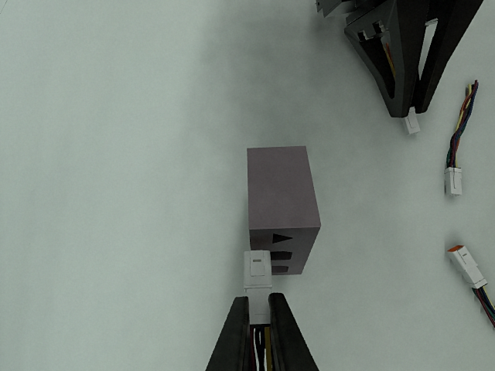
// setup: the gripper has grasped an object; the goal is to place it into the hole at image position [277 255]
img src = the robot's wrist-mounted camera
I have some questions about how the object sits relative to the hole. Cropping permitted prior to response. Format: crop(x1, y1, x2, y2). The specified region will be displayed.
crop(170, 181, 360, 371)
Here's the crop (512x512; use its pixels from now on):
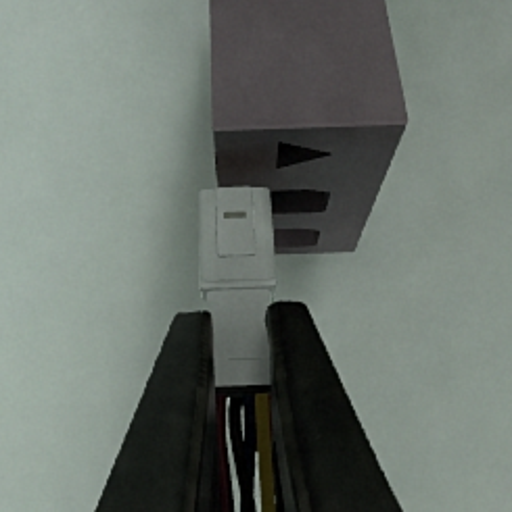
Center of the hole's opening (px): (289, 202)
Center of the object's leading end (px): (233, 196)
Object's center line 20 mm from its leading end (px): (240, 338)
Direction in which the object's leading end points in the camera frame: [-0.03, -0.83, 0.56]
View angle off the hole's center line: 70°
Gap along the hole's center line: 4.9 mm
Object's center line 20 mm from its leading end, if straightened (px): (239, 338)
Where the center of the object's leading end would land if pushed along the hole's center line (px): (232, 165)
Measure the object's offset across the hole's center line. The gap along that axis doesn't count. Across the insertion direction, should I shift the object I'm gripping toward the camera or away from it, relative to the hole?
I should shift it away from the camera.
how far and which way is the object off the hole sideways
9.0 mm left
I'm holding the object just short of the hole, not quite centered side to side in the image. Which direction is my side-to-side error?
Leftward.
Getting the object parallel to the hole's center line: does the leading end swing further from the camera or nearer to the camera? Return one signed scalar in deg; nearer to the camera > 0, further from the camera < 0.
-1
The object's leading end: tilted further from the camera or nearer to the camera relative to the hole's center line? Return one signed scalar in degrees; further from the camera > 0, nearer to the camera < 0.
-1
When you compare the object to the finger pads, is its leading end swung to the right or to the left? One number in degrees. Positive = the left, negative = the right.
0
